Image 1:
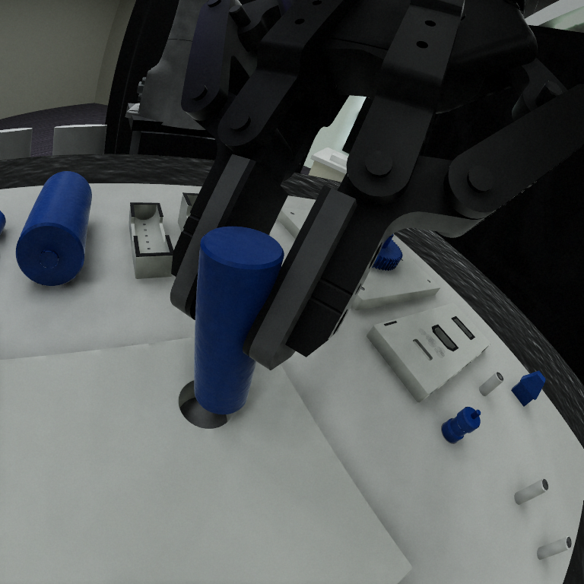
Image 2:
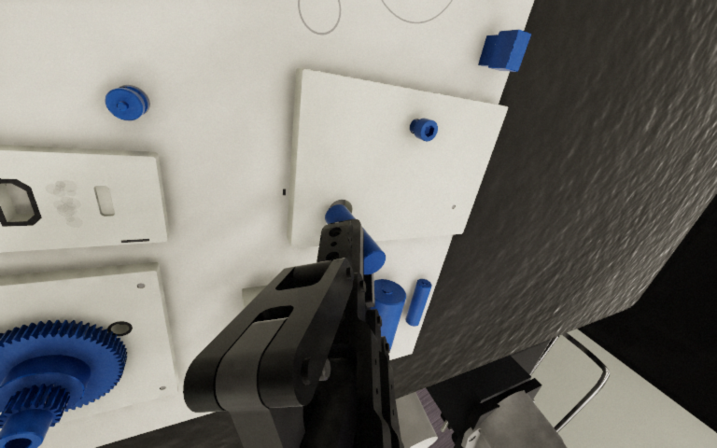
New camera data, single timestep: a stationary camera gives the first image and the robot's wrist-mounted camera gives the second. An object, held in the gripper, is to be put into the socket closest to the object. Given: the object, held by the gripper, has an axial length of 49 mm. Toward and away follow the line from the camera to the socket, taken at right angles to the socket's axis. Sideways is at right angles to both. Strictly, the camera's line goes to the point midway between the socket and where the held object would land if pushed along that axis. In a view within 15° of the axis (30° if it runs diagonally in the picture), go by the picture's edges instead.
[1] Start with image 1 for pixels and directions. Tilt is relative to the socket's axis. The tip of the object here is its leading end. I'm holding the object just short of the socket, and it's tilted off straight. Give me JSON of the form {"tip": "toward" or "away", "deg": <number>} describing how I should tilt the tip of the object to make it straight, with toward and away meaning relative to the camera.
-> {"tip": "away", "deg": 2.3}
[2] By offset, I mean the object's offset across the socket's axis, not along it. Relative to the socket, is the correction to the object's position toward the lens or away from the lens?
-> Toward the lens
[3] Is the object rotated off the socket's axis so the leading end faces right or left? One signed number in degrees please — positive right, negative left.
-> 6.4
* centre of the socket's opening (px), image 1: (206, 402)
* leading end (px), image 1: (221, 392)
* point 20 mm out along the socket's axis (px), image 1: (216, 366)
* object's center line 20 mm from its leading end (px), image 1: (226, 347)
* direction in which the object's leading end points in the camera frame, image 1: [-0.24, 0.79, 0.56]
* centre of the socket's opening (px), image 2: (340, 211)
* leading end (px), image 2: (336, 214)
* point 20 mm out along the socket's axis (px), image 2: (352, 225)
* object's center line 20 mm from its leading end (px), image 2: (349, 232)
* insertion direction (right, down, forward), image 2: [-0.40, -0.46, 0.79]
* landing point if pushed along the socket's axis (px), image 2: (334, 212)
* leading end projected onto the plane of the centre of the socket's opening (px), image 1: (219, 398)
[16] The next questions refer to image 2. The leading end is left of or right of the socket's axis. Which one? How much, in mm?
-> left, 3.4 mm
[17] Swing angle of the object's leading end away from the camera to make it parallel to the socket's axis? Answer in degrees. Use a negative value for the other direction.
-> 6.7
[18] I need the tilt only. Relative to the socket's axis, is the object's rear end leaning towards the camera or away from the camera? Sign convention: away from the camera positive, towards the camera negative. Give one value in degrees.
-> 6.7
